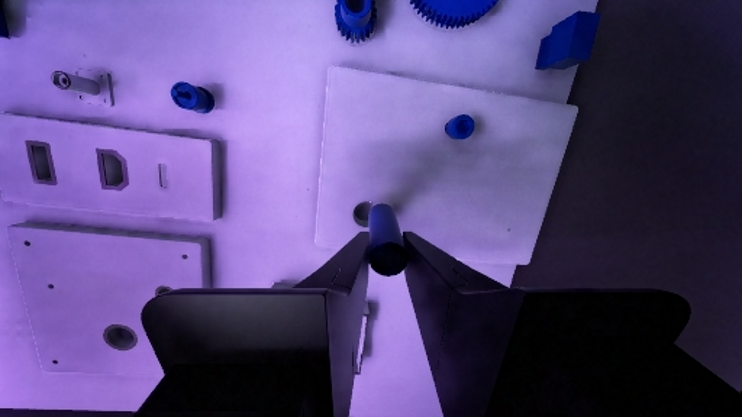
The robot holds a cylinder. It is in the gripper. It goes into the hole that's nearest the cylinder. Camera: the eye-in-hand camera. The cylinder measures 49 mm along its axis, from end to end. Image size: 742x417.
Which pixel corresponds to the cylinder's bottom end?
(381, 215)
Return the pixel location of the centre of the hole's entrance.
(366, 214)
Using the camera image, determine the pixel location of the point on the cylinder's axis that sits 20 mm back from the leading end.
(384, 229)
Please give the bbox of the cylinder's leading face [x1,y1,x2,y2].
[368, 203, 395, 227]
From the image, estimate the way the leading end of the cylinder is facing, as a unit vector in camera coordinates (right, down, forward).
[-0.01, -0.33, 0.94]
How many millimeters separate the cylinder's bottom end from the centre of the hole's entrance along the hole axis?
Unclear from this far: roughly 0 to 13 mm. A closer look would help.
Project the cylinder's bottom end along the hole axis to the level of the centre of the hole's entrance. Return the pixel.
(380, 211)
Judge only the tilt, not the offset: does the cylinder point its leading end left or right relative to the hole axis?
right
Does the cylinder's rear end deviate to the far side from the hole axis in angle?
yes
